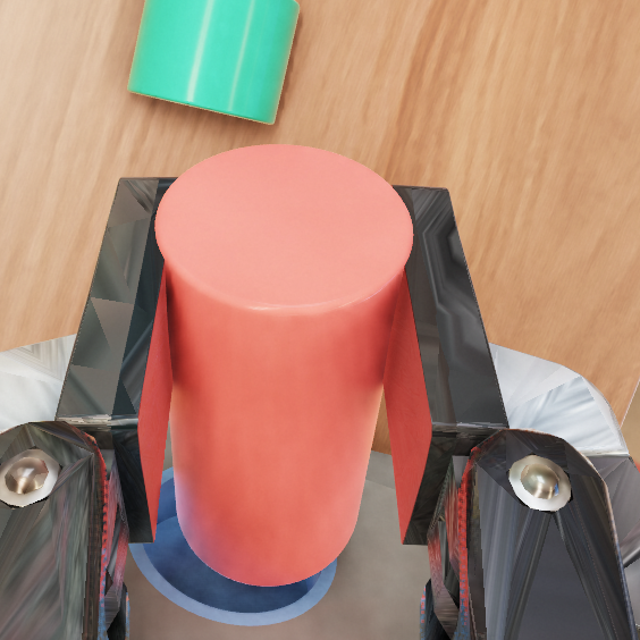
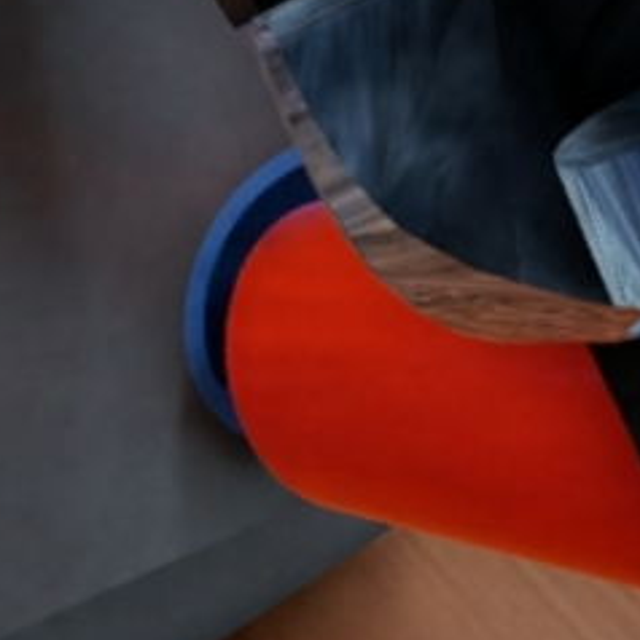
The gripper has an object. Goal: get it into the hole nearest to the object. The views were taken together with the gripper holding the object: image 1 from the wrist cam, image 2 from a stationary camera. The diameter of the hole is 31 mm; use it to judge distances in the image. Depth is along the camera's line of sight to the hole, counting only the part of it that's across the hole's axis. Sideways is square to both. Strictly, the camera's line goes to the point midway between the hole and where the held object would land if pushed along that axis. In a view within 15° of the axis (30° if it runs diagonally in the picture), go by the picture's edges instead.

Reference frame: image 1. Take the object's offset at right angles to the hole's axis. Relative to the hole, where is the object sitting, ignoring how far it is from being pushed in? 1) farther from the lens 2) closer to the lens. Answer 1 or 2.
1

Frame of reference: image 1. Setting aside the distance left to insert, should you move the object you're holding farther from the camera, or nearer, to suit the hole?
Nearer

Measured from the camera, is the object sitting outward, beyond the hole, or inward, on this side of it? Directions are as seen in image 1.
Outward

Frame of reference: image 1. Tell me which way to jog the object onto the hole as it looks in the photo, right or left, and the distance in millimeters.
Left, 4 millimeters

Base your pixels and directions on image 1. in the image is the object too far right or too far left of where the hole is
too far right

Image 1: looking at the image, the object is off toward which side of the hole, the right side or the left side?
the right side

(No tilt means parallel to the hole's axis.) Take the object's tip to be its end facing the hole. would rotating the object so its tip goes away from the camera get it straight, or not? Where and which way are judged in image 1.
no

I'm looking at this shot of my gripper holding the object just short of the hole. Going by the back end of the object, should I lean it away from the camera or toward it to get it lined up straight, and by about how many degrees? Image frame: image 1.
Away from the camera, 21°

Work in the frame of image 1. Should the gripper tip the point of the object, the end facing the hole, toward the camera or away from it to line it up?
Toward the camera

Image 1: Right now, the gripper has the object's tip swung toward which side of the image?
Right

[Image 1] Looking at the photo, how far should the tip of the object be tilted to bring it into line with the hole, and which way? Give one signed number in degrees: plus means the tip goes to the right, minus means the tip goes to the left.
-8°
